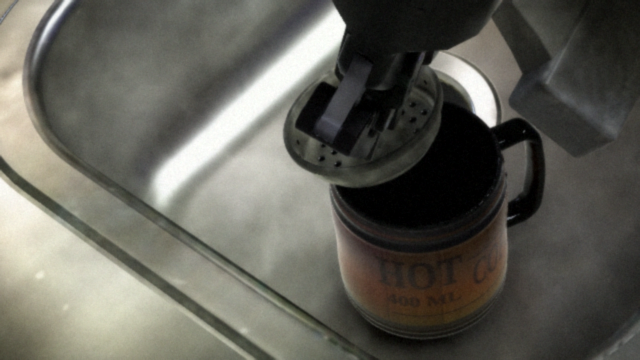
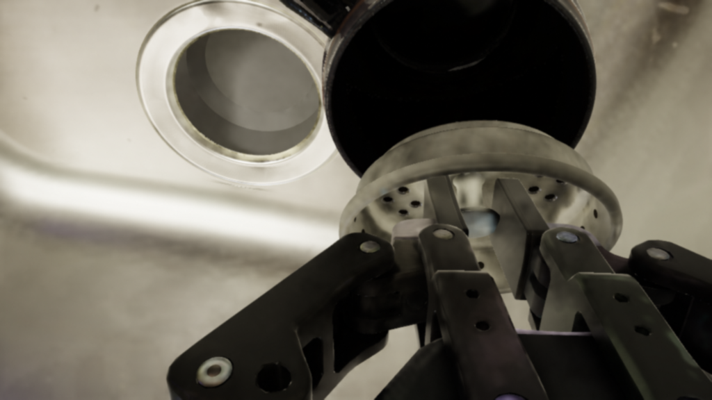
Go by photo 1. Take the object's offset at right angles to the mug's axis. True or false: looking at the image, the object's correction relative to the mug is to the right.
True
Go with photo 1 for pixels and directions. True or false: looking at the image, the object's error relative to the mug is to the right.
False
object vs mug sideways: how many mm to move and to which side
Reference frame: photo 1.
19.2 mm, right
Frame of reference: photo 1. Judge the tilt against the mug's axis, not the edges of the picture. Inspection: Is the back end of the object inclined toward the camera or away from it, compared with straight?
The back end is inclined 9° away from the camera.
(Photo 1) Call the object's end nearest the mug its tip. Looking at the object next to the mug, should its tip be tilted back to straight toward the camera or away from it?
Its tip should be tilted back away from the camera.
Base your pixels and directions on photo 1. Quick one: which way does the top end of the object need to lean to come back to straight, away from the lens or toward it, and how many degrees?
Toward the lens, 9°
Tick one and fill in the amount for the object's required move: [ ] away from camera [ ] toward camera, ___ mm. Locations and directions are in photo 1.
Toward camera, 5.9 mm
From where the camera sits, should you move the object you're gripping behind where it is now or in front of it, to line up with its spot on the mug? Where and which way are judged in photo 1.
In front
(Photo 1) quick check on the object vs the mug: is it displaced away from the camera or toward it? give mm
away from the camera, 5.9 mm
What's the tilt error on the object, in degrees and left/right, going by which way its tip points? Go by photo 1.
14° right
